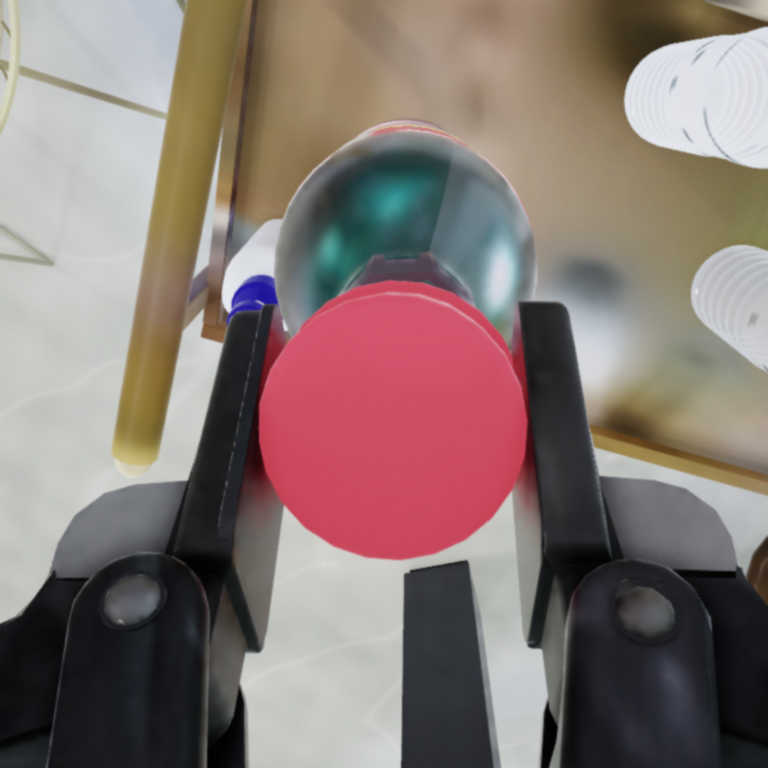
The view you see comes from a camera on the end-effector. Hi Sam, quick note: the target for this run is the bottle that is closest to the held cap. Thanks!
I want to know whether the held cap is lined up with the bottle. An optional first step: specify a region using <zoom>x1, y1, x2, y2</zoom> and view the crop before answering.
<zoom>140, 220, 590, 670</zoom>
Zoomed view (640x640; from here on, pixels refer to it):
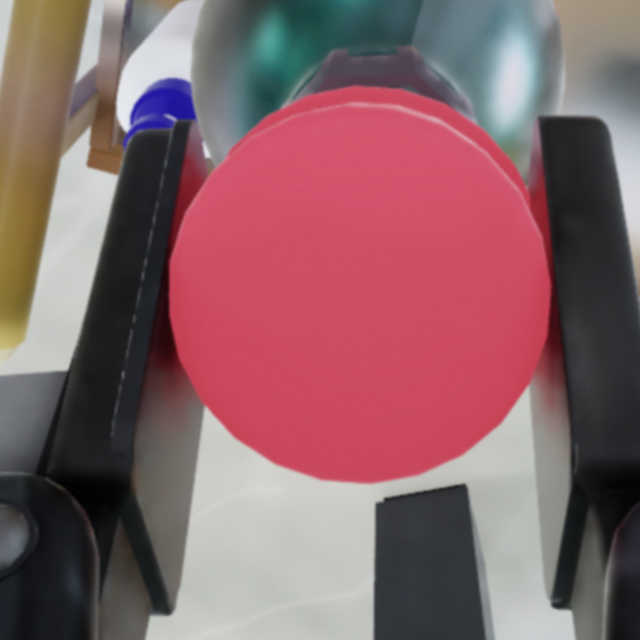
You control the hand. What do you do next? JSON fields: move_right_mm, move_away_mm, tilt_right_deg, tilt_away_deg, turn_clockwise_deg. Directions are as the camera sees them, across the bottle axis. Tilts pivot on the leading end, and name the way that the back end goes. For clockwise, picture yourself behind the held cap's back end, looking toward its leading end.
{"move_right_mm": 0.7, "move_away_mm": 0.1, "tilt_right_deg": 1, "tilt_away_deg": 13, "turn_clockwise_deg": 0}
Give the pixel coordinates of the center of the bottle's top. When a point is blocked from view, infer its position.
(377, 178)
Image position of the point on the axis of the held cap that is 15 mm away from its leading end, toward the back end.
(360, 288)
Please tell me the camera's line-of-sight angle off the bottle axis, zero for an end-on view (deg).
17.1
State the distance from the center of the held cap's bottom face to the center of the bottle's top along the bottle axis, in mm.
27
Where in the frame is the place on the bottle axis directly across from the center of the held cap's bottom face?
(374, 262)
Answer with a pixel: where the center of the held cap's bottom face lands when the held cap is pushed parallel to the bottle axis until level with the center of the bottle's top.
(371, 177)
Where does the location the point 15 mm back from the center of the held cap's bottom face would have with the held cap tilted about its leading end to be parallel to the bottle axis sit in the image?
(363, 327)
